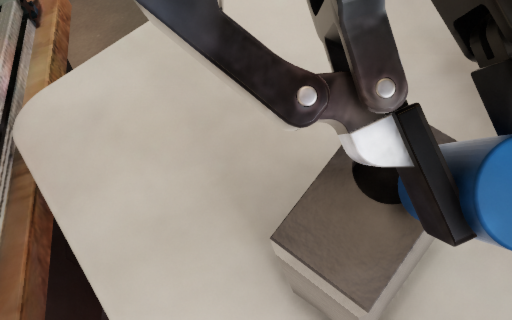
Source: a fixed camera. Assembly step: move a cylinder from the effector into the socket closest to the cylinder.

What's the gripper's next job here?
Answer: Swing the cylinder's tail end 5 degrees left and 20 degrees toward the top of the picture, pivoting on its leading end. Shift the cylinder 13.7 mm left and 11.0 mm toward the top of the picture. Then slide it straight in.

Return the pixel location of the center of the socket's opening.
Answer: (390, 167)

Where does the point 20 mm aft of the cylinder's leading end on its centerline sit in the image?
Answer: (460, 187)

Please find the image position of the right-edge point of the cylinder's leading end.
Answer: (476, 183)

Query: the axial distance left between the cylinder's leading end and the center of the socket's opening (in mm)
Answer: 9.6

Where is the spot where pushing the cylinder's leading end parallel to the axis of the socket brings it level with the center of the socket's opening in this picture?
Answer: (430, 192)

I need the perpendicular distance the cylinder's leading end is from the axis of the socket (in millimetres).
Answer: 17.6
